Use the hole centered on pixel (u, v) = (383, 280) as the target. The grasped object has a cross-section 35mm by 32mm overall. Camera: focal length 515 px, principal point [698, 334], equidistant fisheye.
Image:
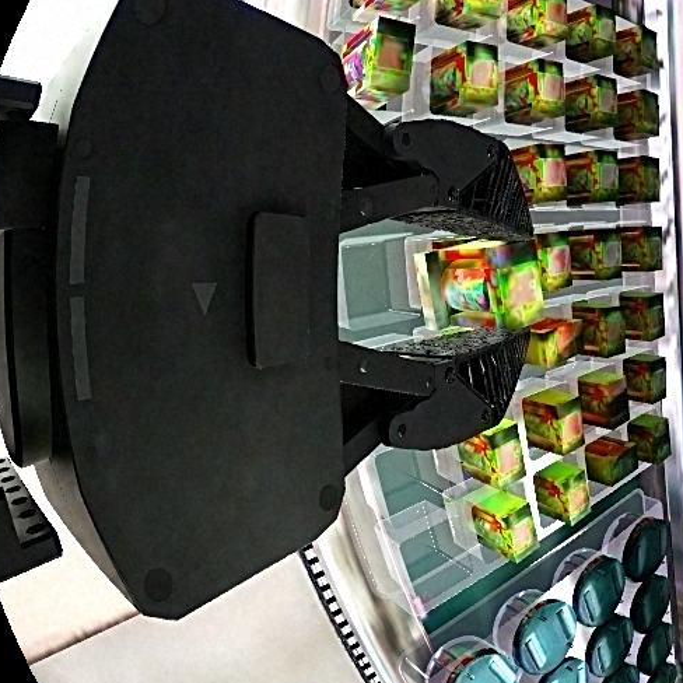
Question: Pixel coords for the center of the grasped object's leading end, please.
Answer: [446, 282]
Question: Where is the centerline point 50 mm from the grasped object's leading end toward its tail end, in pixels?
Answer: [518, 284]
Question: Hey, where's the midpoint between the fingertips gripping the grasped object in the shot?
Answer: [521, 283]
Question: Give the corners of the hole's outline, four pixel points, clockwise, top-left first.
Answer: [340, 239], [417, 232], [424, 317], [349, 333]
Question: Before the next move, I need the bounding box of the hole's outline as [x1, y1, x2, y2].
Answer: [340, 232, 424, 333]
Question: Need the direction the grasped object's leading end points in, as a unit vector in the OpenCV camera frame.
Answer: [-0.88, -0.08, 0.48]
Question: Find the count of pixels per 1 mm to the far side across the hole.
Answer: 1.9
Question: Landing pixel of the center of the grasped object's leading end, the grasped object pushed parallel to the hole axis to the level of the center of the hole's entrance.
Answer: [423, 282]
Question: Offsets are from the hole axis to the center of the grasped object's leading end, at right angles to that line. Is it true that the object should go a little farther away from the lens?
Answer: No
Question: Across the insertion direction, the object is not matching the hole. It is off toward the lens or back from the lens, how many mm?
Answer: Back from the lens, 22.1 mm.
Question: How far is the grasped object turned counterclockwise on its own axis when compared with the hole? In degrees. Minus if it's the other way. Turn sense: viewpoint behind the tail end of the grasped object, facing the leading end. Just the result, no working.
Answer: +5
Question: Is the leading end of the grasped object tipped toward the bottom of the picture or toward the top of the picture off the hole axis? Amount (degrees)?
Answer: 0°
